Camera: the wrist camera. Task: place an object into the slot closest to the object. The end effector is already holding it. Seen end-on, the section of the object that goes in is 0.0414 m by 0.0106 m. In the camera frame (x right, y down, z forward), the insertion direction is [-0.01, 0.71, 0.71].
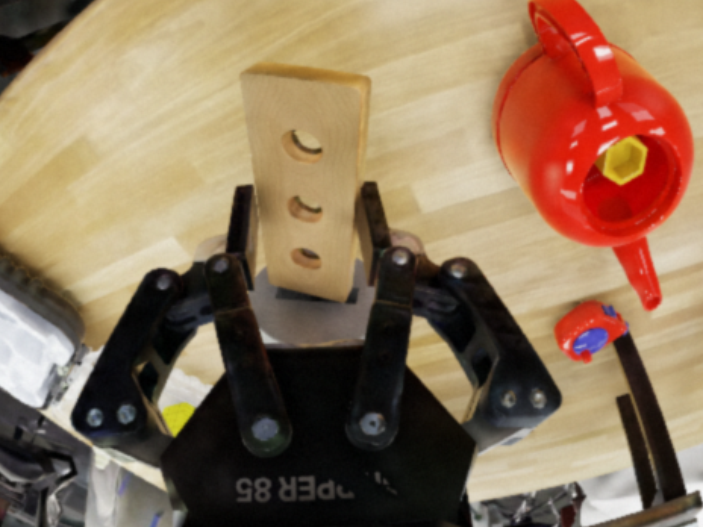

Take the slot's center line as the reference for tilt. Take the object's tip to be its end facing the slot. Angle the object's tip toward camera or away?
toward

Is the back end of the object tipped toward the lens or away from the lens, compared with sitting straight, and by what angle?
Toward the lens, 8°

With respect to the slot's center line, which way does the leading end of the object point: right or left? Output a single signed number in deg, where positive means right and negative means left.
0

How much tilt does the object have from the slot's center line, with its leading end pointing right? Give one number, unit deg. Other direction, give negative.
0

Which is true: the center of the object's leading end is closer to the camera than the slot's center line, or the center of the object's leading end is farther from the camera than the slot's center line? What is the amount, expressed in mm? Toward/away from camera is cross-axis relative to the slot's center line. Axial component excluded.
closer, 0.5 mm

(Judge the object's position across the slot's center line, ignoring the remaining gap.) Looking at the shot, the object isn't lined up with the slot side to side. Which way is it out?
Left

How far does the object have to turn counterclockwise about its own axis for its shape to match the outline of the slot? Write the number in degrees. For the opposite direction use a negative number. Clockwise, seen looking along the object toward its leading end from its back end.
11

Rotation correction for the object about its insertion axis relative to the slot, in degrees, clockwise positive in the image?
-11

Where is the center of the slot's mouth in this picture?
(317, 293)

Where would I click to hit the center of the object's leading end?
(311, 288)

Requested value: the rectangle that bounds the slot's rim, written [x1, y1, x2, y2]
[275, 283, 358, 304]

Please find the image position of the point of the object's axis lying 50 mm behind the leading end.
(309, 216)

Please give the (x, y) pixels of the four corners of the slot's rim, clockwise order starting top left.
(278, 283), (358, 288), (357, 304), (275, 298)

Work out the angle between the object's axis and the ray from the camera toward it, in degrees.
37°

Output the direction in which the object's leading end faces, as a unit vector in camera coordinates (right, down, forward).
[-0.02, 0.60, 0.80]

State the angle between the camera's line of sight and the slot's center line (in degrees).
44°

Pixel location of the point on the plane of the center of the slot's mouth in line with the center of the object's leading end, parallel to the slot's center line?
(311, 294)

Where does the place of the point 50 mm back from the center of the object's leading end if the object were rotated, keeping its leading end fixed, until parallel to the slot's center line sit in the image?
(308, 206)
